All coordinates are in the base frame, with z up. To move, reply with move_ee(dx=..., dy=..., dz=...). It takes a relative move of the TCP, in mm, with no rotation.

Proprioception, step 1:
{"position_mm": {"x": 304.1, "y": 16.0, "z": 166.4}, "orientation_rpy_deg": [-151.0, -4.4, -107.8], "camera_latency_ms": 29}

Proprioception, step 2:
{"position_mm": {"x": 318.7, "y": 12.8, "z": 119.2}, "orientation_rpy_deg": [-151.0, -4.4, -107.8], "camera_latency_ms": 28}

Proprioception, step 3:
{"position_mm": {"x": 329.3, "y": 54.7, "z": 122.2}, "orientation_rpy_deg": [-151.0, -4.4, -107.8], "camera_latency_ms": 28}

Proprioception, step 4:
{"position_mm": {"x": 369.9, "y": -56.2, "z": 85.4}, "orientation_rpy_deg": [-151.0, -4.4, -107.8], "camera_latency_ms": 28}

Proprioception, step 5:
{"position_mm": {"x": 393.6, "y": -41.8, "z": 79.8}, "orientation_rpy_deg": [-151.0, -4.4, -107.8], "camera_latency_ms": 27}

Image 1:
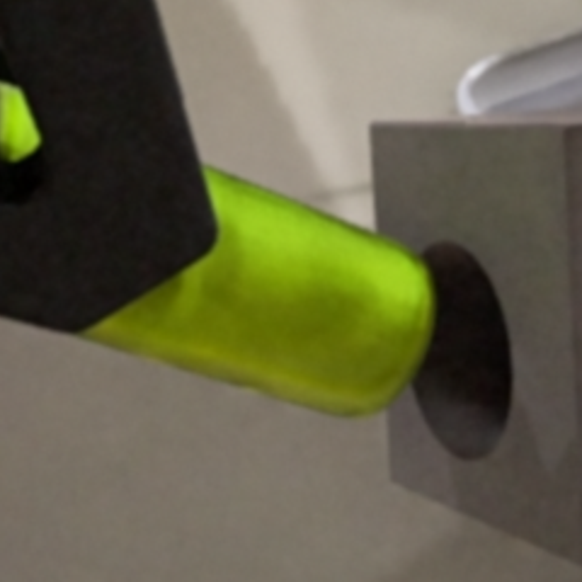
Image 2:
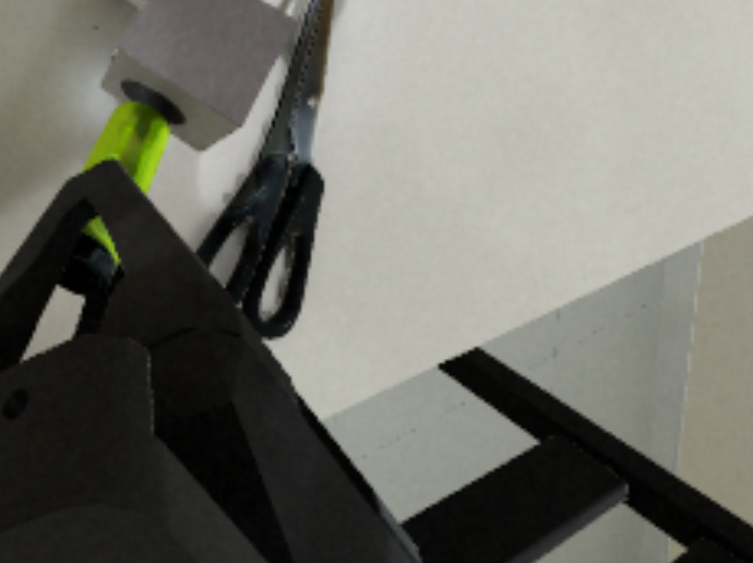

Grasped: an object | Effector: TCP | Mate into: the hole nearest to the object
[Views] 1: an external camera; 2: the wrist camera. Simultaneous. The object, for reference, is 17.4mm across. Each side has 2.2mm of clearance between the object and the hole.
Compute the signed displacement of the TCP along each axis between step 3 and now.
{"x": 64.3, "y": -96.5, "z": -42.4}

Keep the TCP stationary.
move_ee(dx=0.0, dy=0.0, dz=0.0)
